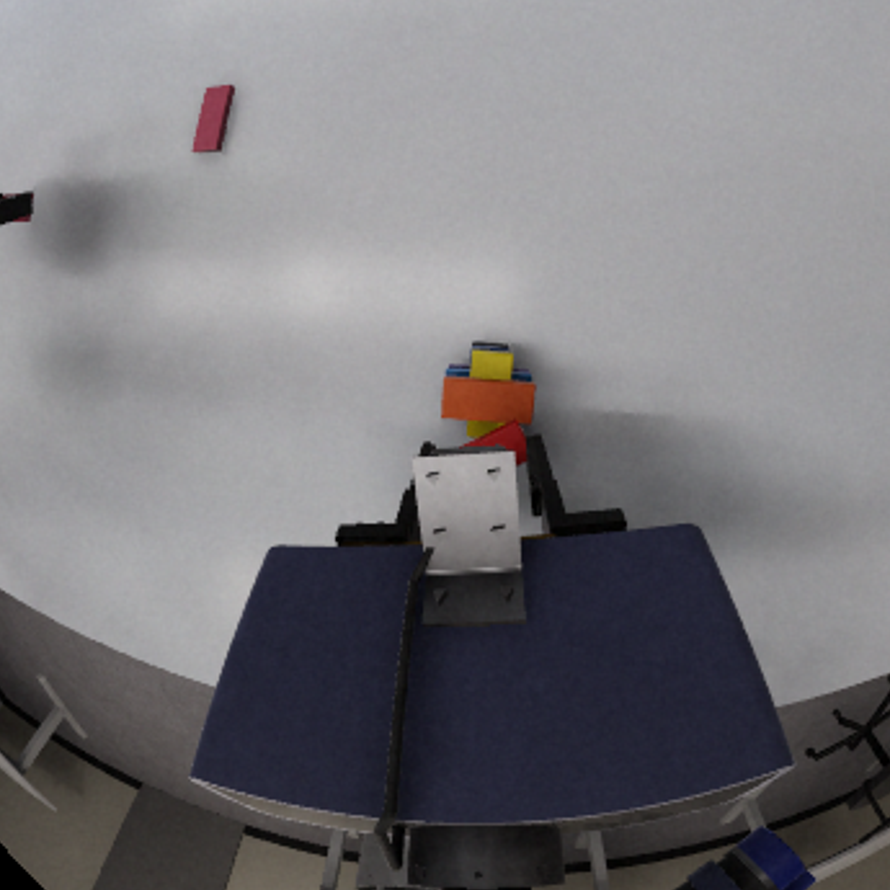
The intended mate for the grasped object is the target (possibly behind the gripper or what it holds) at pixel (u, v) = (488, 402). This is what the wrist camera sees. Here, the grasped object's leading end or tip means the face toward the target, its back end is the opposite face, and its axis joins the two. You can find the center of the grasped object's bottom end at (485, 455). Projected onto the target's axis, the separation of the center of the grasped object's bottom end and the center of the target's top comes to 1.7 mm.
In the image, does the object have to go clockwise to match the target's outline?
Yes.
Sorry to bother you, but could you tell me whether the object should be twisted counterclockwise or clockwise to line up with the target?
Clockwise
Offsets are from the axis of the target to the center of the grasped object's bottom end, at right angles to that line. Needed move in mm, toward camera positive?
26.1 mm
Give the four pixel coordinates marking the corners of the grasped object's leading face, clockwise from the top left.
(437, 457), (516, 417), (535, 452), (457, 490)
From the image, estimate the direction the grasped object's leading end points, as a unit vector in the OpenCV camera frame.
[-0.02, -0.27, 0.96]
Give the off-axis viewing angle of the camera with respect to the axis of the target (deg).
16
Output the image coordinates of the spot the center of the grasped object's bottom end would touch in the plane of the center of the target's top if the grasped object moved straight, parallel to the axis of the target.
(485, 453)
